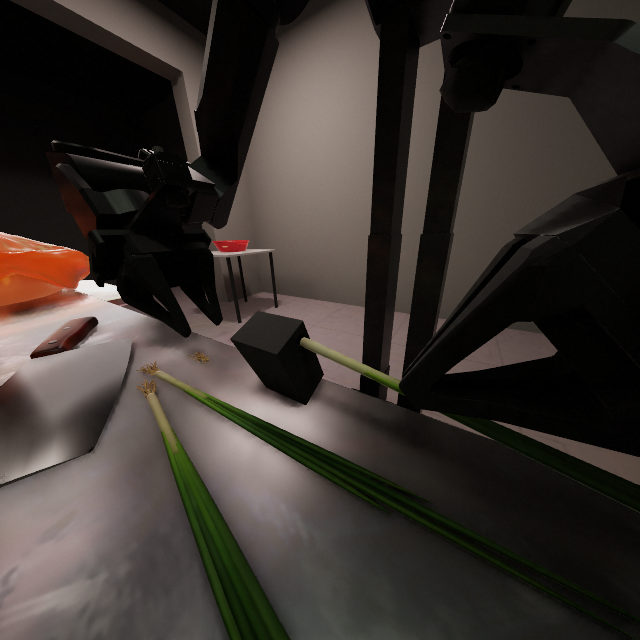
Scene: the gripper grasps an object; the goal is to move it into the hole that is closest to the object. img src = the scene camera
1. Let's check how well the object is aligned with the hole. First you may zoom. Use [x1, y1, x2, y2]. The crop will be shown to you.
[260, 290, 360, 390]
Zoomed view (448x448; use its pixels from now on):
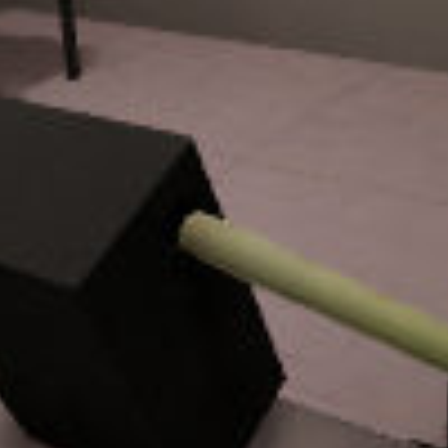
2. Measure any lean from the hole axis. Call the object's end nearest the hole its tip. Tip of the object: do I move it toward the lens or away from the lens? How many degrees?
Away from the lens, 6°
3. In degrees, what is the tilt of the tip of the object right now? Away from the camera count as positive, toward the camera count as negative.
-6°
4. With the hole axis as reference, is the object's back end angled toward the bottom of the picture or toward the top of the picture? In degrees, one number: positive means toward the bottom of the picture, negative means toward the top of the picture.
+9
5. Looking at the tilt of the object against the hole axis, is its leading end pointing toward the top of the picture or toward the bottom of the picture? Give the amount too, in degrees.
9° up
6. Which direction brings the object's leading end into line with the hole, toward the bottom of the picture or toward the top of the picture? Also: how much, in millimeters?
0 mm
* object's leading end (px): (183, 226)
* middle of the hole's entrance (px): (181, 226)
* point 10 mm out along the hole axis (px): (238, 241)
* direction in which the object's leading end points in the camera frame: [-0.84, -0.34, 0.42]
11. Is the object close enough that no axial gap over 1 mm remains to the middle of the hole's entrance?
yes
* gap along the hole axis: 0 mm
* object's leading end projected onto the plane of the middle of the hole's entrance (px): (182, 225)
